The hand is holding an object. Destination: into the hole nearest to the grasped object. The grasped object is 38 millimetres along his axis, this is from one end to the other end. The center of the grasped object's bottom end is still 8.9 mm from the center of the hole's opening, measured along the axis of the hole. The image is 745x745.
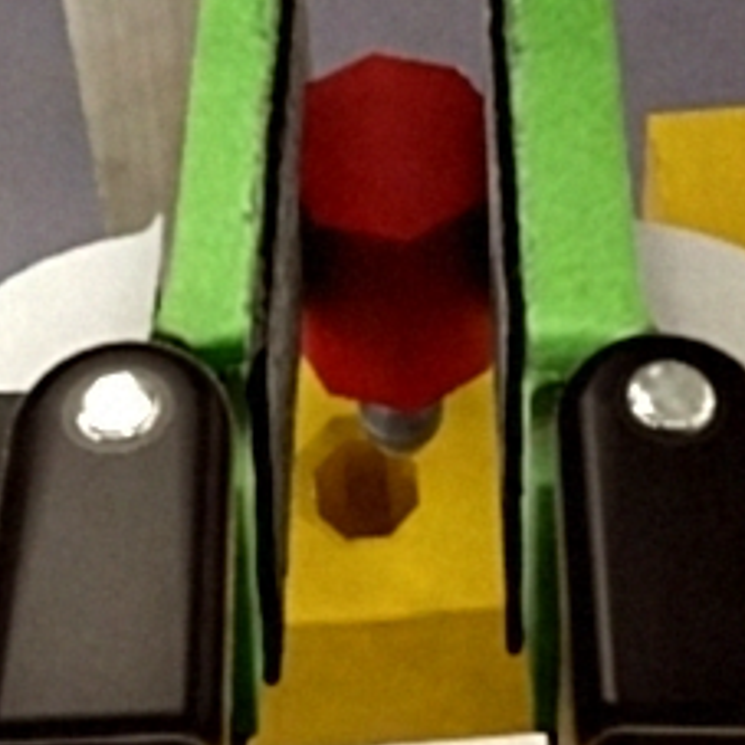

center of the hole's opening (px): (364, 478)
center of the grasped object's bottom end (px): (402, 439)
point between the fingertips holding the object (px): (388, 77)
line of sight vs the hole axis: 31°
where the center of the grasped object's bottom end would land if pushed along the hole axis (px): (406, 500)
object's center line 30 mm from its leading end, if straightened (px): (385, 203)
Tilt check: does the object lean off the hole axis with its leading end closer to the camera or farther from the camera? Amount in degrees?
farther, 1°
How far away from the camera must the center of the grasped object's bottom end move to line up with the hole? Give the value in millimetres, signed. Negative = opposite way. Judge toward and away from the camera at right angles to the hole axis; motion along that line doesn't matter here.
2
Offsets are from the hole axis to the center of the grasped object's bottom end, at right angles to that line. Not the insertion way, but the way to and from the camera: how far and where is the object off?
2 mm too close to the camera
